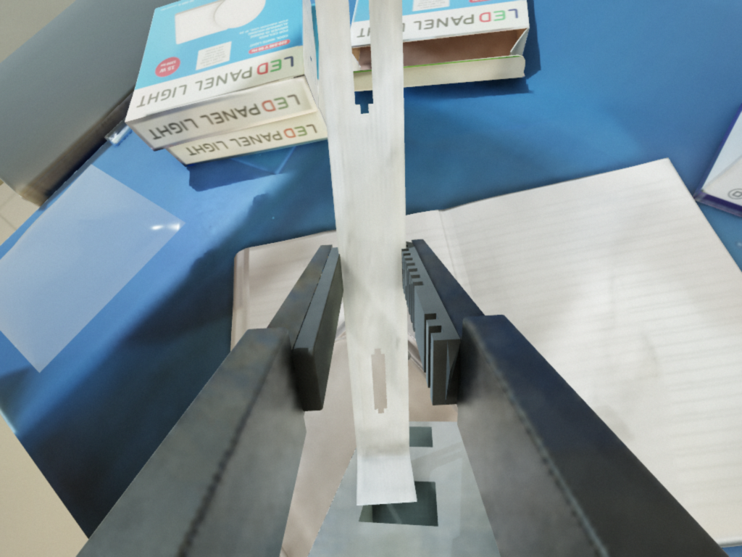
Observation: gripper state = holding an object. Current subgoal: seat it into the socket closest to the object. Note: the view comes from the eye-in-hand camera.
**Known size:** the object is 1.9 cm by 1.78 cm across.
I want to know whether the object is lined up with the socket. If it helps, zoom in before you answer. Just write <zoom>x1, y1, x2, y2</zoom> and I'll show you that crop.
<zoom>190, 190, 550, 550</zoom>
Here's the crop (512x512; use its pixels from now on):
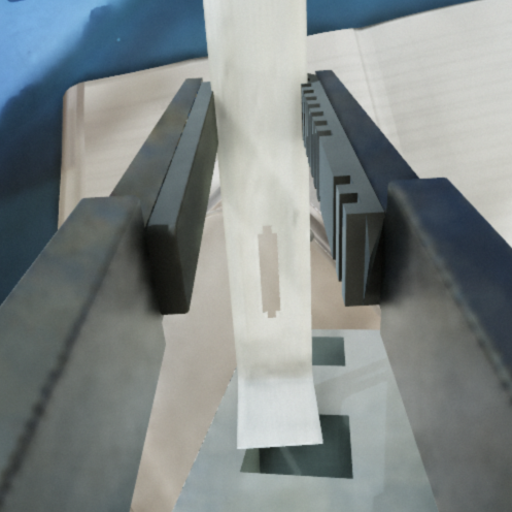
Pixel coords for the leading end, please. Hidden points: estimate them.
(277, 408)
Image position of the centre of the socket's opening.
(299, 441)
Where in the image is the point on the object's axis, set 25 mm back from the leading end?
(273, 327)
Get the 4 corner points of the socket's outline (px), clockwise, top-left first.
(256, 411), (348, 415), (353, 478), (239, 472)
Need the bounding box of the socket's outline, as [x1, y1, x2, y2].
[239, 411, 353, 478]
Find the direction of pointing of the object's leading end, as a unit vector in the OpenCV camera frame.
[0.05, 0.94, 0.35]
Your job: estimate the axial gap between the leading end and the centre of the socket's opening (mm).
7 mm
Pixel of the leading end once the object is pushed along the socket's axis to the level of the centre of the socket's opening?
(279, 441)
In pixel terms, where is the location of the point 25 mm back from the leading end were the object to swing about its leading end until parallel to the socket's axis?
(271, 301)
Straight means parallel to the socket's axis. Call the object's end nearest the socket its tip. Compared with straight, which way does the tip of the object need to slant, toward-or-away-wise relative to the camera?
Toward the camera
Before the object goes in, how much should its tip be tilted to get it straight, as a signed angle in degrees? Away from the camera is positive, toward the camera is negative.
-24°
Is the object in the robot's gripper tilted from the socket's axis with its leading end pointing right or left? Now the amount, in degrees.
0°
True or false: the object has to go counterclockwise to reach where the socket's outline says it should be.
False.
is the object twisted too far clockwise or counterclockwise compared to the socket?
counterclockwise
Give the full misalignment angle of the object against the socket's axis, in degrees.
24°
